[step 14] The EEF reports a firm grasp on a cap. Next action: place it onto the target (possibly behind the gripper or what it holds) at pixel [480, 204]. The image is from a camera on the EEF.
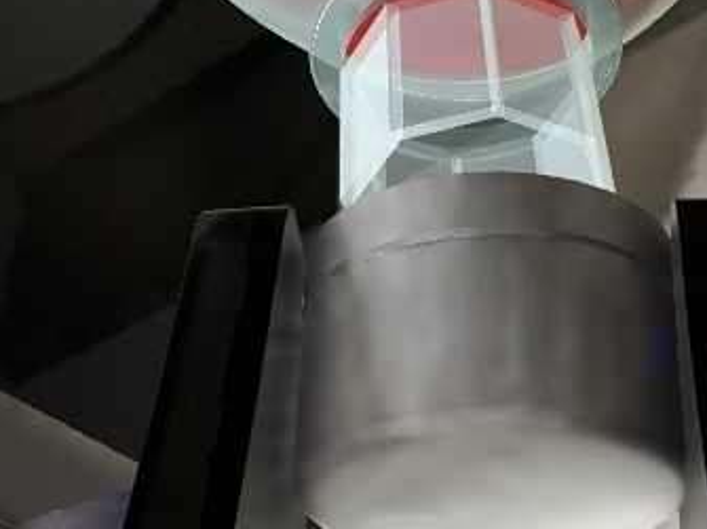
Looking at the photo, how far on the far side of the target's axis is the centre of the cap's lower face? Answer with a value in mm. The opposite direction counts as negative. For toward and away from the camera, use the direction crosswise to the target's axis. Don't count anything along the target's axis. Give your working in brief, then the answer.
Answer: Leading end at [490, 266], target at [480, 204]
Gap along the axis ≈ 9.7 mm
Pushed straight on, it lands at [481, 181]
Its miss has a component of 22.9 px nearer to the camera
Scale that way ≈ 7.21 px/mm
Offset = 22.9 / 7.21 = 3.2 mm
Answer: -3.2
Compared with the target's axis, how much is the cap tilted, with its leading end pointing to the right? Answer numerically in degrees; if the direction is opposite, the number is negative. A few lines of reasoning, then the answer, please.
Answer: Leading end at [490, 266]
20 mm back along its center line: [494, 503]
If it were straight, that would be at [510, 484]
The difference has a component of 17.6 px to the left
At about 13.4 px/mm, that's 17.6 / 13.4 = 1.3 mm
Its back end leans asin(1.3 / 20) = 4° that way, so its leading end points to the right
Answer: 4
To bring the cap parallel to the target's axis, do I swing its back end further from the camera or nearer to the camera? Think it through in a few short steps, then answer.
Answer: If it were straight, the cap would be seen about 52° from end-on
It's seen about 62° from end-on
Its back end leans 62 - 52 = 10° further from the camera, so its leading end points nearer to the camera
Answer: Nearer
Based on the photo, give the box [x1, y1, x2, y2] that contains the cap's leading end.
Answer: [307, 169, 673, 346]
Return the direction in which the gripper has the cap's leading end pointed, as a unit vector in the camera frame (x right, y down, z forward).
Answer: [-0.01, -0.78, 0.63]
